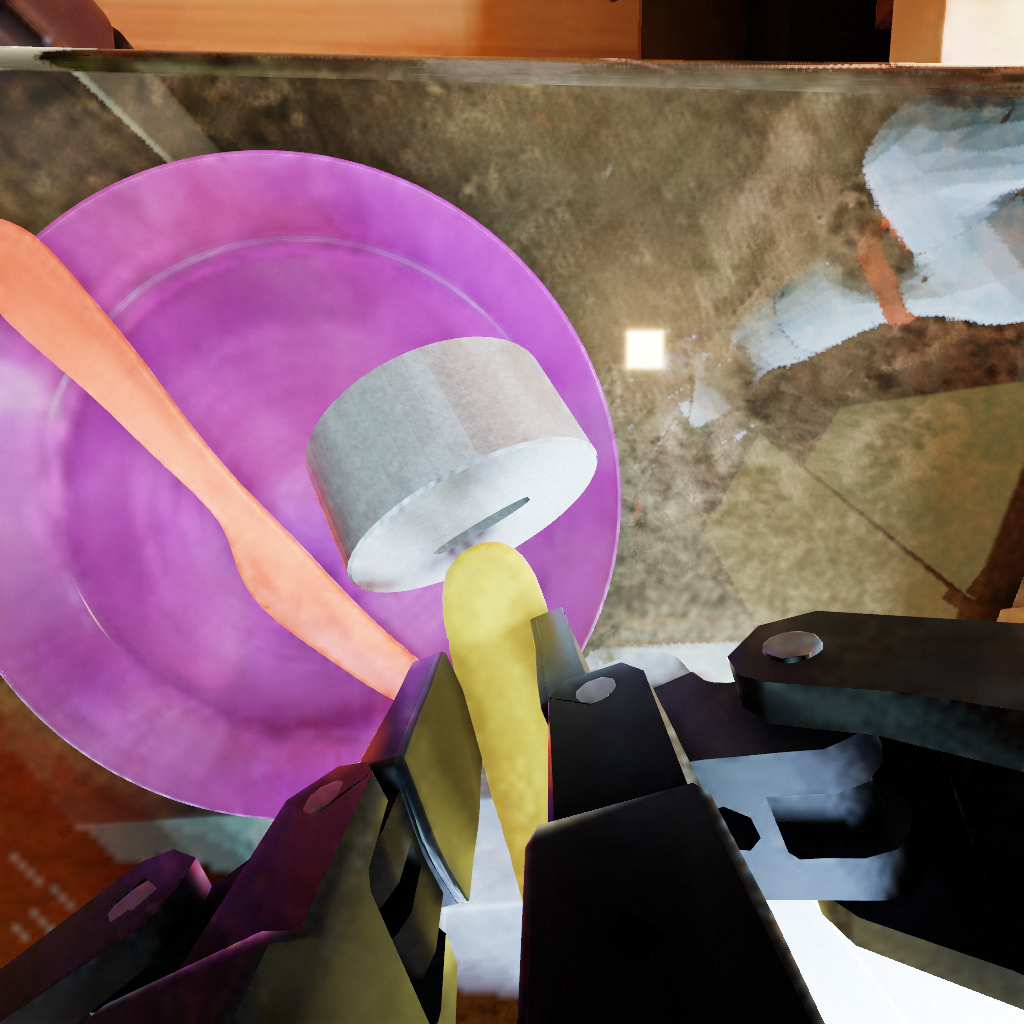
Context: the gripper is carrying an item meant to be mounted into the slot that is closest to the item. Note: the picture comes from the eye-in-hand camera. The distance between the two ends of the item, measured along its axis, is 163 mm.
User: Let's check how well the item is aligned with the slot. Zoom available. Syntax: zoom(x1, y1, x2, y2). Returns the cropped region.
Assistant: zoom(290, 460, 670, 840)
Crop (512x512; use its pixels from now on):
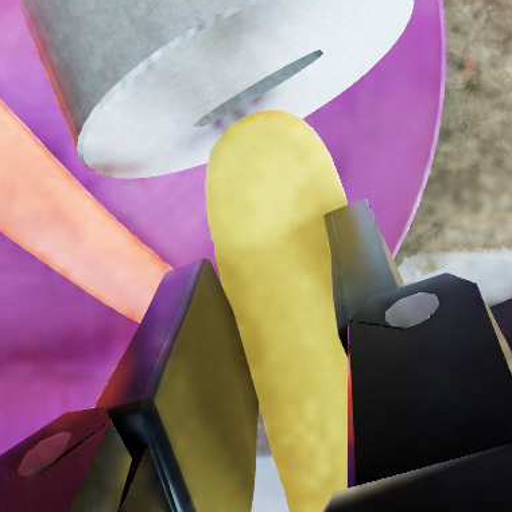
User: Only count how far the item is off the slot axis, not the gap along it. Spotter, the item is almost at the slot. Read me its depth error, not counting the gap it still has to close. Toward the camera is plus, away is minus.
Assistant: -5.7 mm
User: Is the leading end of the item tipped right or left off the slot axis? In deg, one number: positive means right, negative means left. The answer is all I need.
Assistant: 11
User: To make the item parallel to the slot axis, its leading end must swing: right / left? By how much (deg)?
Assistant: Left, 11°
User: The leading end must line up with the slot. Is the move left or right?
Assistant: Right
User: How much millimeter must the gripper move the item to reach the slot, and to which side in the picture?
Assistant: 3.0 mm to the right
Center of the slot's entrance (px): (258, 89)
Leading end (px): (250, 114)
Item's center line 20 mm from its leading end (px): (284, 232)
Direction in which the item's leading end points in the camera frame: [-0.29, -0.89, 0.36]
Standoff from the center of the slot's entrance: 1.3 mm
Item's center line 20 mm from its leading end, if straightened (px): (306, 223)
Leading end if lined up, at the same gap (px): (262, 96)
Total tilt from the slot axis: 11°
